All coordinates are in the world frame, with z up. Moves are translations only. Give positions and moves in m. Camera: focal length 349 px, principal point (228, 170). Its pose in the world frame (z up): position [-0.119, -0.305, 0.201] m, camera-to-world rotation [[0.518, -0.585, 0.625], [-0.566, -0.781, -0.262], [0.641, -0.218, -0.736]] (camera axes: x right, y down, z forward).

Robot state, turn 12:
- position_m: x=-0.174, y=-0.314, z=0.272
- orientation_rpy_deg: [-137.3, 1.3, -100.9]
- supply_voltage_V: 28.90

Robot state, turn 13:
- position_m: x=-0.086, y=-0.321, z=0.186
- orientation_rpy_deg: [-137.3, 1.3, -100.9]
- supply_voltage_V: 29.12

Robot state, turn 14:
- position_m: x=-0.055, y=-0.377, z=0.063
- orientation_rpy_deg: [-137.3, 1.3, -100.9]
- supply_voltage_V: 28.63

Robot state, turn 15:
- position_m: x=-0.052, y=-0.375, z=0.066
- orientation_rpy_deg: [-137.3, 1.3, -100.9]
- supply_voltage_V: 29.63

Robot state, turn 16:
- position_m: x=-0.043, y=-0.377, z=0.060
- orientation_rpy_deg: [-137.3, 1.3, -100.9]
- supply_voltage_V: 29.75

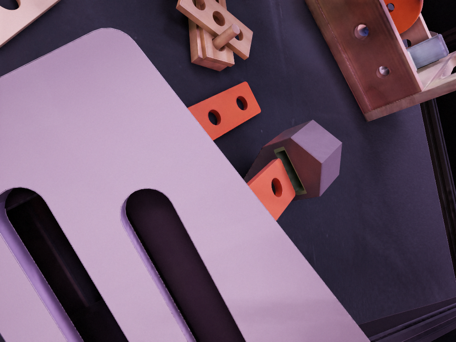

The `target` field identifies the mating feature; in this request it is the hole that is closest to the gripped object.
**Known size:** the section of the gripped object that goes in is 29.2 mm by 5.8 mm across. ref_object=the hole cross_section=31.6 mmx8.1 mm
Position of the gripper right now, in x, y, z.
x=-0.043, y=-0.377, z=0.060
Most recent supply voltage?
29.75 V
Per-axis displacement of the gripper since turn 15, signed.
x=0.009, y=-0.002, z=-0.006
